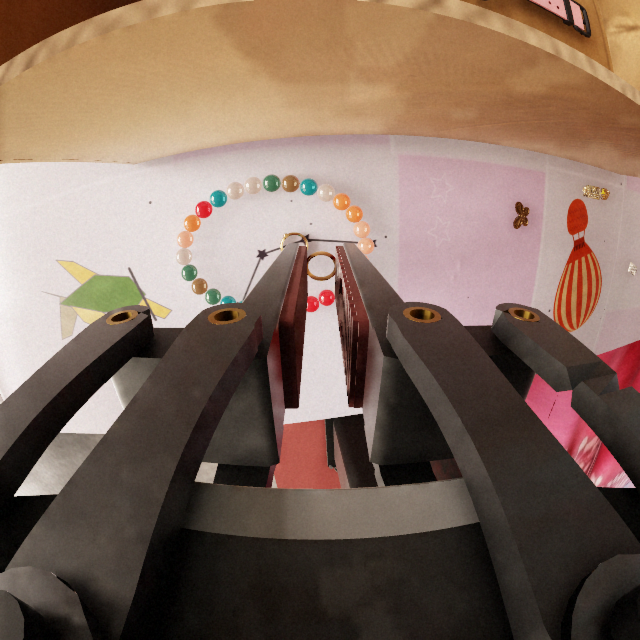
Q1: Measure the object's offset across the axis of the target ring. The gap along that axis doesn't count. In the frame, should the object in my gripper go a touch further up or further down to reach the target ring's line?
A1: up
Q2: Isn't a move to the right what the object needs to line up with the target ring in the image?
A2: No
